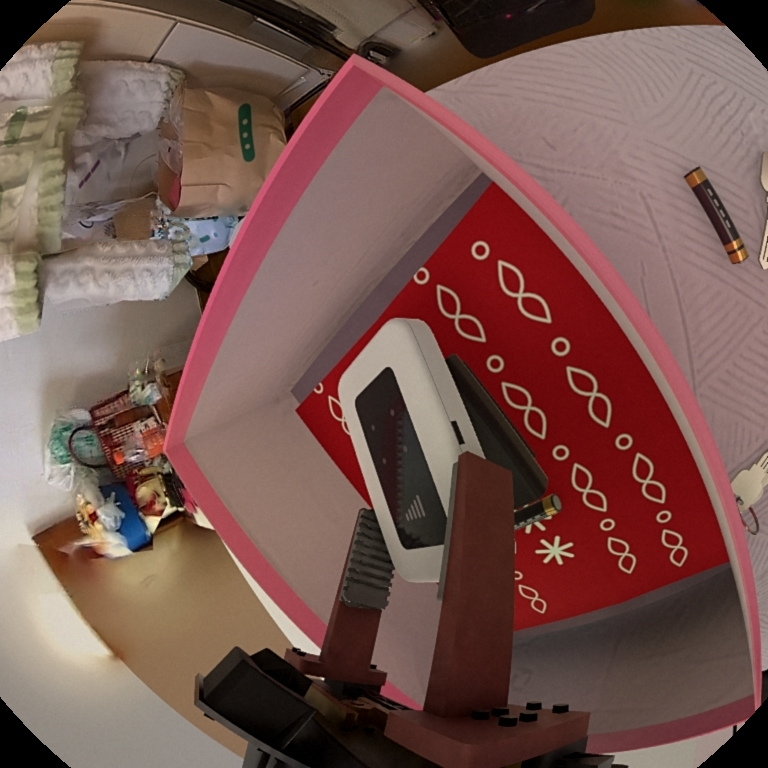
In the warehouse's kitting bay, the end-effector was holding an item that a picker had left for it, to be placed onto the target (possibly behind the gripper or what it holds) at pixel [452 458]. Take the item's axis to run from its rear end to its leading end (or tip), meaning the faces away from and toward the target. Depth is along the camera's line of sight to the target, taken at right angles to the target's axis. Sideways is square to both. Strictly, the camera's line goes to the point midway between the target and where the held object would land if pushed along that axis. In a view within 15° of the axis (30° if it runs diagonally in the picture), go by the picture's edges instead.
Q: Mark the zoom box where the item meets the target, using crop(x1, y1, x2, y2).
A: crop(230, 170, 680, 620)
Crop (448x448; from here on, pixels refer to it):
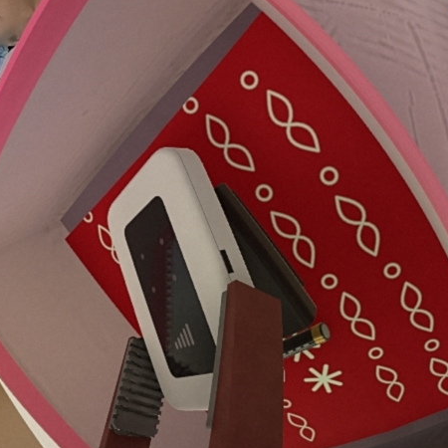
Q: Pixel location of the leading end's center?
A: (195, 284)
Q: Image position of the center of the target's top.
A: (221, 287)
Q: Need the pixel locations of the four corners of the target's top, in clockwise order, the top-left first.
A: (138, 248), (210, 190), (311, 327), (228, 361)
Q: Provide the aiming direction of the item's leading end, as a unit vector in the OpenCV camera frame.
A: [0.81, -0.07, 0.58]
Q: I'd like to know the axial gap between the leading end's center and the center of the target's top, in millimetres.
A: 26.2
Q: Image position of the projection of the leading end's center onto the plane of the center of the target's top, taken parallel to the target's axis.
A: (218, 256)
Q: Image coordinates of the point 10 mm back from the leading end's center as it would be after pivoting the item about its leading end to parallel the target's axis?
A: (183, 296)
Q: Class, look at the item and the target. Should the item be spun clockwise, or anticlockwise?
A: anticlockwise
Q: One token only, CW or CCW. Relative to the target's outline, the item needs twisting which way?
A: CCW
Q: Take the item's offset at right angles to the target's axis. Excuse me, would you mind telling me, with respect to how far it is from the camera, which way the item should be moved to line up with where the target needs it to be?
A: Farther from the camera
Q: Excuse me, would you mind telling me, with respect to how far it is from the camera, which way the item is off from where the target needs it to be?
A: Too near the camera
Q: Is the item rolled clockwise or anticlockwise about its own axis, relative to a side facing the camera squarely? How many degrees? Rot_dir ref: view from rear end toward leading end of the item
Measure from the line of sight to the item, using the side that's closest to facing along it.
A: 8° anticlockwise
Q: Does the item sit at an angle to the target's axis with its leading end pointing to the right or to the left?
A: Right
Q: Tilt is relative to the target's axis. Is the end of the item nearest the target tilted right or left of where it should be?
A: right
